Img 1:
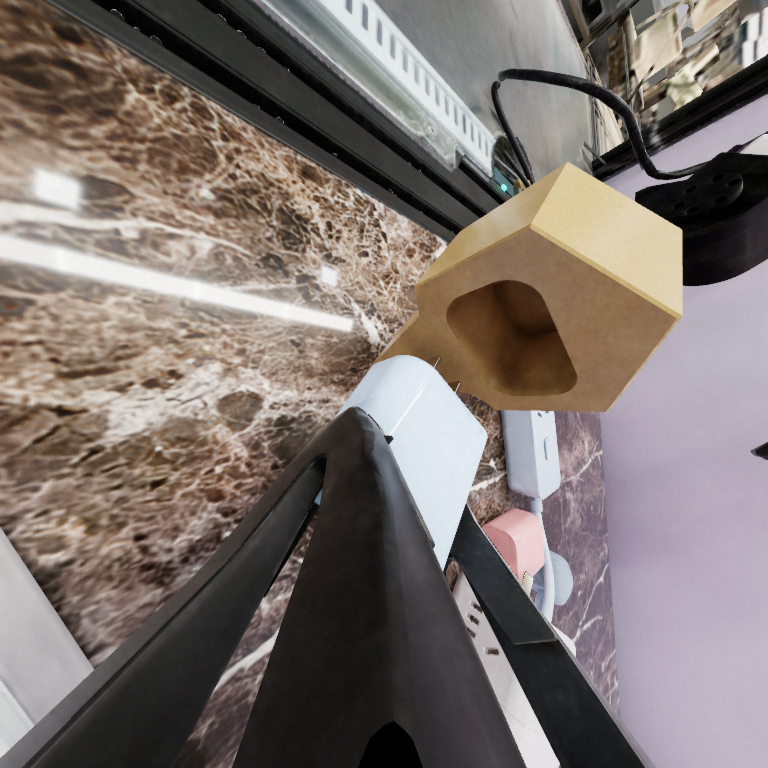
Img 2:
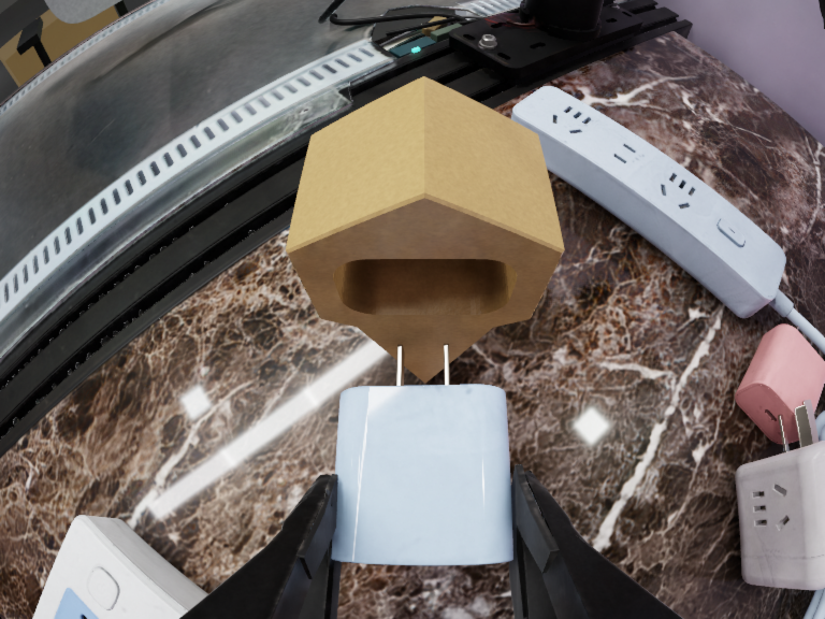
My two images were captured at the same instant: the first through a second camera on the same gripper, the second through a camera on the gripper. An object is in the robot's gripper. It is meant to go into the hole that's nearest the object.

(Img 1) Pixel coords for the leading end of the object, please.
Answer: (444, 371)
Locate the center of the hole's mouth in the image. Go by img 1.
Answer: (508, 348)
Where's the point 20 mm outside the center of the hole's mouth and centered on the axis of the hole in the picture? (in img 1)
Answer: (485, 397)
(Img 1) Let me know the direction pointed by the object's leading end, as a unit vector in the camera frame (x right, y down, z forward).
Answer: [0.48, -0.72, 0.50]
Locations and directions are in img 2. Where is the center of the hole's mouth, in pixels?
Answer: (425, 290)
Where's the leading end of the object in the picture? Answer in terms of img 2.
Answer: (423, 347)
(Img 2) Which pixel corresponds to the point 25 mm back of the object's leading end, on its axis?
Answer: (423, 434)
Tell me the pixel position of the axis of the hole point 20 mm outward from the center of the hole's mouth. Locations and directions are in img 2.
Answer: (424, 368)
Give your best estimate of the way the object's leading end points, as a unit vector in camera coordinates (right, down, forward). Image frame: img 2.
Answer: [0.01, -0.87, 0.49]
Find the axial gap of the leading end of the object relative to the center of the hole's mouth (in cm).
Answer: 0.7 cm
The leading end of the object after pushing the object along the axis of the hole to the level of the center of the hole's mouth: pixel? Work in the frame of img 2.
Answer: (423, 324)
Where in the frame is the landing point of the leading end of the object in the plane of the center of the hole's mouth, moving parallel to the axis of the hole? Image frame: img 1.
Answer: (452, 357)
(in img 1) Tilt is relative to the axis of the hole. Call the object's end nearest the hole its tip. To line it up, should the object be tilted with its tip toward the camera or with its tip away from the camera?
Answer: Tilt it 2.5° with its tip toward the camera.
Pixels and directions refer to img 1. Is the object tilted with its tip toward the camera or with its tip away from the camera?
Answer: It's tilted 2.5° with its tip away from the camera.
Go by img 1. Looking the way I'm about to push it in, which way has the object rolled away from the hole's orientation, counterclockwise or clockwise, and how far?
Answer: Counterclockwise, 2.8°.
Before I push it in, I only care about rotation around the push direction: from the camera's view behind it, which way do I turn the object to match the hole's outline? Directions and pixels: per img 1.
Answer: Clockwise
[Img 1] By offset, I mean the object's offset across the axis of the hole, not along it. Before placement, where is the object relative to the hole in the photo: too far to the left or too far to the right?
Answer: It's too far to the left.
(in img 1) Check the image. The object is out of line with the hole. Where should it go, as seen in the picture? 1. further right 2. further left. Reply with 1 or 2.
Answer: 1
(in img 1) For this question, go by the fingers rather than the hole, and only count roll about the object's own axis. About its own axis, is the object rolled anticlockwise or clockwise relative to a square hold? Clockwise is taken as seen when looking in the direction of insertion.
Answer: anticlockwise
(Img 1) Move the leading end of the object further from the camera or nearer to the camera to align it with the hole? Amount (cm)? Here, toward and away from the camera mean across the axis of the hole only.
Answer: nearer, 1.5 cm
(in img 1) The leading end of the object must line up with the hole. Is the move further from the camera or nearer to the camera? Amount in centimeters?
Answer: nearer, 1.5 cm
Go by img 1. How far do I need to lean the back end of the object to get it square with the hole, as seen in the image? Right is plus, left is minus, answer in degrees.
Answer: -2.8°
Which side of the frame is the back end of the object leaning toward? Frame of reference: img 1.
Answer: Right
